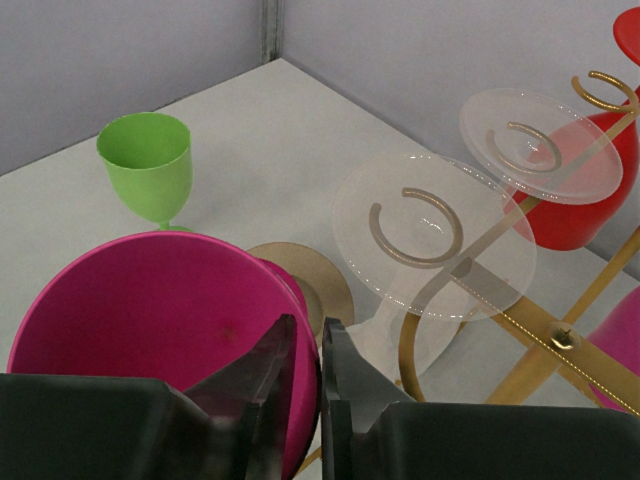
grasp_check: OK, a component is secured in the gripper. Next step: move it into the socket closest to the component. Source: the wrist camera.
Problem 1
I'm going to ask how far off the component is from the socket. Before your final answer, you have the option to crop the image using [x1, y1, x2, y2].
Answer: [110, 200, 350, 440]
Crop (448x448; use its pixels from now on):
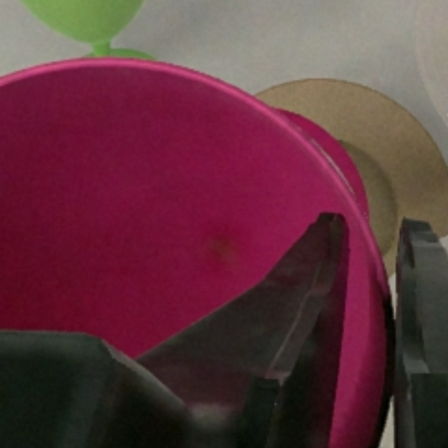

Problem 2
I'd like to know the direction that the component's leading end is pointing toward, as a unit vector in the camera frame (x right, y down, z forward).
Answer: [-0.02, 0.06, 1.00]

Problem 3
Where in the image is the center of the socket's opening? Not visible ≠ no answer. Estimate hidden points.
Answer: [318, 215]

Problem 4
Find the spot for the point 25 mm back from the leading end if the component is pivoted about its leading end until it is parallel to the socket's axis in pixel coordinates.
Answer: [242, 227]

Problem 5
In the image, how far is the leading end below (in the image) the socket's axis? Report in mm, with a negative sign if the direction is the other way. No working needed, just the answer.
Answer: -8.7

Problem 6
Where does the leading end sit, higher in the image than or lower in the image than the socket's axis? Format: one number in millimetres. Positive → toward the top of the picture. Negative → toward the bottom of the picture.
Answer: 8.7

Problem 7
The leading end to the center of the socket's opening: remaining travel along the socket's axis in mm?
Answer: Can't tell exactly when looking along the axis: probably 139 to 184 mm. A side view would settle it.

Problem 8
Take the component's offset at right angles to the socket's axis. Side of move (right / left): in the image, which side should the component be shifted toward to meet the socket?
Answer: Right

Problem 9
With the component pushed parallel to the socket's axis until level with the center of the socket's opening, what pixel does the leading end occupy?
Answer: [297, 197]

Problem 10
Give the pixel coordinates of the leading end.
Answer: [254, 220]

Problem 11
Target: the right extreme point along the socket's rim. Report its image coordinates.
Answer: [397, 215]

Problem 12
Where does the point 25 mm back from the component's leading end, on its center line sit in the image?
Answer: [243, 229]

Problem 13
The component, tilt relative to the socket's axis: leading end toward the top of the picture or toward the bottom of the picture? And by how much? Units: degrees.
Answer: Up, 1.7°

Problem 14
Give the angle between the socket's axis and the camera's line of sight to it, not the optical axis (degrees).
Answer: 5.8°
